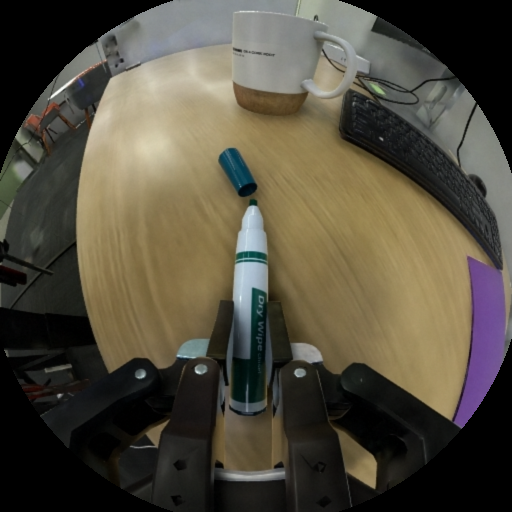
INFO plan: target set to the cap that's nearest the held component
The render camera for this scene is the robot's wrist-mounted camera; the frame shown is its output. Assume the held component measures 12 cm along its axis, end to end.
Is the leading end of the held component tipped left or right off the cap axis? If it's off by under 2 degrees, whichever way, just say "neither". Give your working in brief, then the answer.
Leading end at [252, 198]
50 mm back along its center line: [249, 279]
If it were straight, that would be at [290, 271]
The difference has a component of 39.3 px left
At about 1.89 px/mm, that's 39.3 / 1.89 = 20.8 mm
Its back end leans asin(20.8 / 50) = 25° that way, so its leading end points right
=> Right
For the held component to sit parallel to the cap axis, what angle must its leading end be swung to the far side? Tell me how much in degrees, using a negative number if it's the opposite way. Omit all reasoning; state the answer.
-8
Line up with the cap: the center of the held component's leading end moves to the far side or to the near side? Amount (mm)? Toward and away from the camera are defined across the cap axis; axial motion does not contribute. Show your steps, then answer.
Leading end at [252, 198], cap at [247, 190]
Gap along the axis ≈ 7.9 mm
Pushed straight in, it lands at [247, 189]
Its miss has a component of 0.5 px to the near side
Scale that way ≈ 0.86 px/mm
Offset = 0.5 / 0.86 = 0.6 mm
=> Far side, 0.6 mm
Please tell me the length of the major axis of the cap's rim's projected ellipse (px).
20 px
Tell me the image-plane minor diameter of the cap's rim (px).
11 px
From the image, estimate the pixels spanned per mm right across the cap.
1.6
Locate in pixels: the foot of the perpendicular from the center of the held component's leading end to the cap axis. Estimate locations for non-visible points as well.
[252, 199]
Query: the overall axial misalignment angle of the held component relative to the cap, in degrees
26 degrees
